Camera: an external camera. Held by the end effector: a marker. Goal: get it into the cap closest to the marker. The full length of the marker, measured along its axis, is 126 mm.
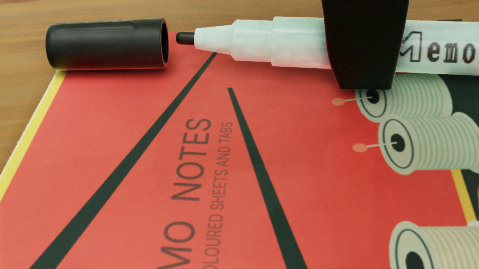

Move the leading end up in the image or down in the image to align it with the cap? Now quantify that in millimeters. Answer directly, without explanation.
1 mm down
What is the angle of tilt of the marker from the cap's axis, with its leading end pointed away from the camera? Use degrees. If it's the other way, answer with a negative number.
+5.4
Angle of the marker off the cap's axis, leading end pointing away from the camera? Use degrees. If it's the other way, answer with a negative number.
+5.4
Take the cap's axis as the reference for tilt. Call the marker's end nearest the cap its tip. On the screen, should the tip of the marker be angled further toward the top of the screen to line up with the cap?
No
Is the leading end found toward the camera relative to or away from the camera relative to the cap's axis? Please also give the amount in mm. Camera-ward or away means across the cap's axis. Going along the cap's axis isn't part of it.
1 mm toward
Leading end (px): (176, 37)
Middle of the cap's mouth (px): (164, 43)
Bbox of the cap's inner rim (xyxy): [161, 22, 168, 63]
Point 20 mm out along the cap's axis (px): (231, 40)
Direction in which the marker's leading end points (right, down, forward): [-0.99, -0.06, 0.16]
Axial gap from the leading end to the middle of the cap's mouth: 4 mm
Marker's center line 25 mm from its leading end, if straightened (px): (260, 35)
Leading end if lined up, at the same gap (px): (177, 42)
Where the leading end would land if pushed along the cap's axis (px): (163, 38)
